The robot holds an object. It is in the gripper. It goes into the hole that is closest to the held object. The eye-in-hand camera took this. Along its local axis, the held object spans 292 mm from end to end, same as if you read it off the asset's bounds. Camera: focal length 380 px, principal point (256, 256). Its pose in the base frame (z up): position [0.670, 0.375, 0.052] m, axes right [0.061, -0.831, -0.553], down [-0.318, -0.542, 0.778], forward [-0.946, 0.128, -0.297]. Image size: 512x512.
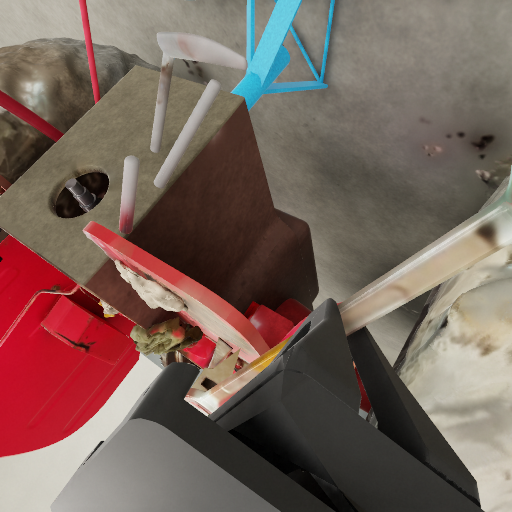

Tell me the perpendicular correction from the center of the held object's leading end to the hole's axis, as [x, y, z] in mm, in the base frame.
[0.0, 1.9, -12.0]

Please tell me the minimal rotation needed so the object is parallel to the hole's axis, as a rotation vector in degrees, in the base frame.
[0, -25, 11]

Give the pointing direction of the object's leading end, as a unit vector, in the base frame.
[-0.89, 0.19, 0.42]

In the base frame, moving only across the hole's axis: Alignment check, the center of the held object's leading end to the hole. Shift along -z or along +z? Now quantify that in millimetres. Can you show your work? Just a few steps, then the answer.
Move right ≈ 5.1 mm, along [-0.01, -0.83, -0.55]
Move down in the image ≈ -11.0 mm, along [-0.01, -0.55, 0.83]
z: 5.1 × -0.55 + -11.0 × 0.83 = -11.9 mm
So: 11.9 mm -z

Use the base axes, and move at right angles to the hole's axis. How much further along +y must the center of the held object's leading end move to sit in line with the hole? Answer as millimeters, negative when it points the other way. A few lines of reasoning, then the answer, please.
Move right ≈ 5.1 mm, along [-0.01, -0.83, -0.55]
Move down in the image ≈ -11.0 mm, along [-0.01, -0.55, 0.83]
y: 5.1 × -0.83 + -11.0 × -0.55 = 1.8 mm
So: 1.8

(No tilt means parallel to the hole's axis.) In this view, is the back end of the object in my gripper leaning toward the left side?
No

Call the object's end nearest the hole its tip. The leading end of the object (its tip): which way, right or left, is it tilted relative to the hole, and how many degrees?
Left, 23°

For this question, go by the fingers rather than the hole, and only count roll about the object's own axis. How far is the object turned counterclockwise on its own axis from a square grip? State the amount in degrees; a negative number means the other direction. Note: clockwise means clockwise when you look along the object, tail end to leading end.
-1

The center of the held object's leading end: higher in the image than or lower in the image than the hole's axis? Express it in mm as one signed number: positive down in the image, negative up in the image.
11.0

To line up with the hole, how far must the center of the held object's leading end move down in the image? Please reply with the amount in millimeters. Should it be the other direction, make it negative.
-11.0

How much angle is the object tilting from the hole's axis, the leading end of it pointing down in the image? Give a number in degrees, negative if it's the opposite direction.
14

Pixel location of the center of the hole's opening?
(214, 388)

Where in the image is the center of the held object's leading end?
(195, 410)

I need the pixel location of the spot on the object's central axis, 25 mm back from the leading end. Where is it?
(207, 403)

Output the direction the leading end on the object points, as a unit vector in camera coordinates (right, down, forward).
[-0.45, 0.50, 0.74]

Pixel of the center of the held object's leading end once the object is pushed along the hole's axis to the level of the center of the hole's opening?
(210, 396)
